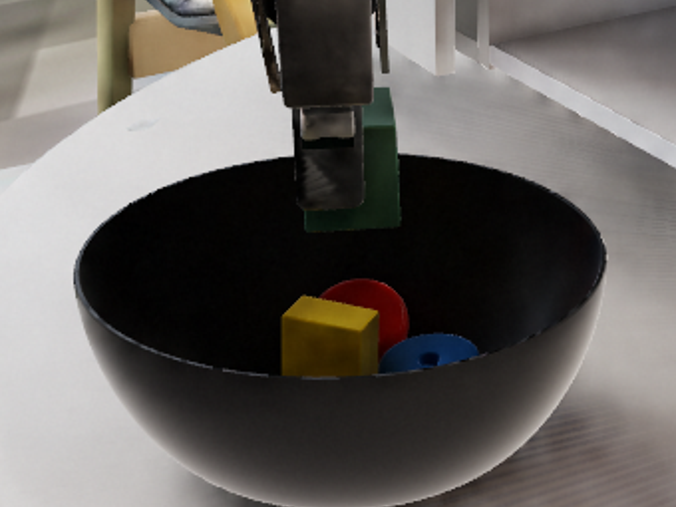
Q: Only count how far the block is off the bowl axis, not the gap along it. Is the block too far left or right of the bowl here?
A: right
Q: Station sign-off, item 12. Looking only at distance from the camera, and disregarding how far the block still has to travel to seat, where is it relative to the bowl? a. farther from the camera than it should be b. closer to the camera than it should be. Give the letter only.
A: a
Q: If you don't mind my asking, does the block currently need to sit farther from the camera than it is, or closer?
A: closer
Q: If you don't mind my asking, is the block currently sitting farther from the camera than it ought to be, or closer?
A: farther
